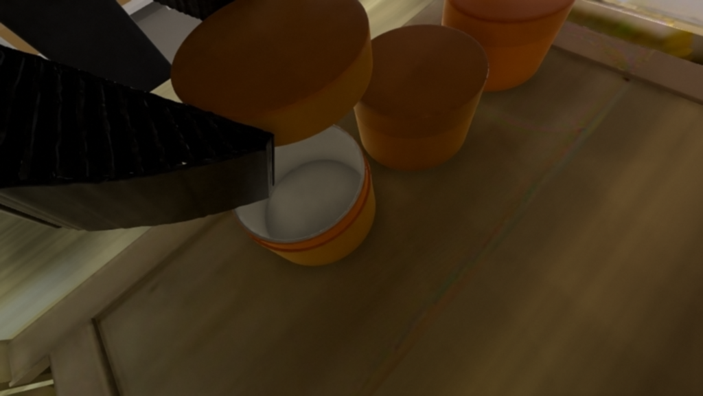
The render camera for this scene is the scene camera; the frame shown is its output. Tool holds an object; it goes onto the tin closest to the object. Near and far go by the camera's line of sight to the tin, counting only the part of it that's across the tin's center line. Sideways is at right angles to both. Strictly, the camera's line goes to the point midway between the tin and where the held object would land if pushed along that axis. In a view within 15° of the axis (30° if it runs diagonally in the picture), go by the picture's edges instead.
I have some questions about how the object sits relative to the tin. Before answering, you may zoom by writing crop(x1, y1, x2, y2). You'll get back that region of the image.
crop(100, 0, 490, 390)
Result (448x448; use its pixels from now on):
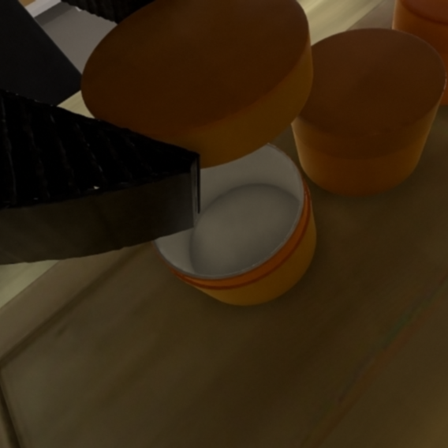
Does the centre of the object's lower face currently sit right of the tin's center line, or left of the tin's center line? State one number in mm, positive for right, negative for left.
11.5
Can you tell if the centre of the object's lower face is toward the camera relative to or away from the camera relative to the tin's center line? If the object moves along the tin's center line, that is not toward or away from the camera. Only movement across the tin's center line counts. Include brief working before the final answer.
Leading end at [210, 87], tin at [224, 200]
Gap along the axis ≈ 25.6 mm
Pushed straight on, it lands at [240, 153]
Its miss has a component of 33.8 px away from the camera
Scale that way ≈ 2.47 px/mm
Offset = 33.8 / 2.47 = 13.7 mm
Answer: Away
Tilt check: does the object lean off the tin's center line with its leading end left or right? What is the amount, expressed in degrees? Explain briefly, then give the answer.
Leading end at [210, 87]
10 mm back along its center line: [193, 48]
If it were straight, that would be at [192, 48]
The difference has a component of 0.5 px right
At about 4.48 px/mm, that's 0.5 / 4.48 = 0.1 mm
Its back end leans asin(0.1 / 10) = 1° that way, so its leading end points left
Answer: Left, 1°
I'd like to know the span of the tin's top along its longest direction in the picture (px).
167 px
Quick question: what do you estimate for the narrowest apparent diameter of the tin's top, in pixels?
134 px
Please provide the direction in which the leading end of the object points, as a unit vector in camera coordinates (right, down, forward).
[0.15, 0.45, 0.88]
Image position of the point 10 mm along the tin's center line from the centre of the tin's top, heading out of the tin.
[211, 181]
